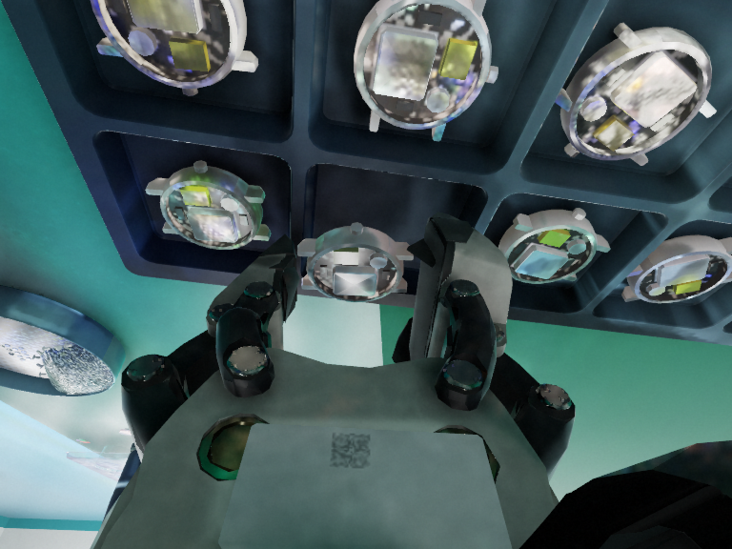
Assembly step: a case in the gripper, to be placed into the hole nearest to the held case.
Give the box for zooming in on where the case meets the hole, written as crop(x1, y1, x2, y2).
crop(240, 60, 610, 430)
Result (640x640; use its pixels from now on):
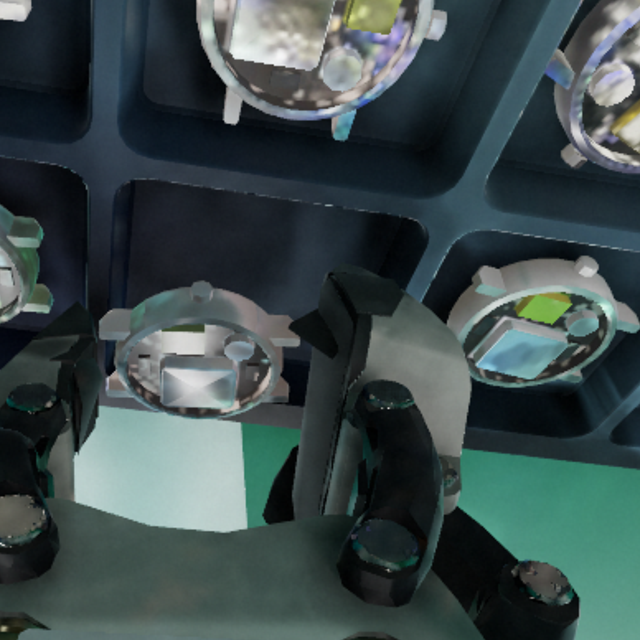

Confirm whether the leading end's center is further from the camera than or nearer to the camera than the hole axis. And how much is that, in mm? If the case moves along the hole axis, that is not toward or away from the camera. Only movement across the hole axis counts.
7 mm further

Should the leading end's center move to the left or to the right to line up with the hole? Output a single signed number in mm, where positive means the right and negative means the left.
+11

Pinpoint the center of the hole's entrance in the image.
(249, 313)

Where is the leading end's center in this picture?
(199, 339)

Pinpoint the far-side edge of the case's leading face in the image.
(199, 388)

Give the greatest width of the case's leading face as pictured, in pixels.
159

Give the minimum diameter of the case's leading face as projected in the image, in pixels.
105

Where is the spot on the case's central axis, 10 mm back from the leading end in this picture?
(198, 374)

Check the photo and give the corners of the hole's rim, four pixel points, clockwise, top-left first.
(116, 174), (437, 223), (343, 410), (105, 381)

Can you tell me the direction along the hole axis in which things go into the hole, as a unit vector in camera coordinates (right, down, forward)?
[0.04, -0.78, 0.63]

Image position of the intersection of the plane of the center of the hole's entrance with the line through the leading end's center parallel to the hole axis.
(200, 331)
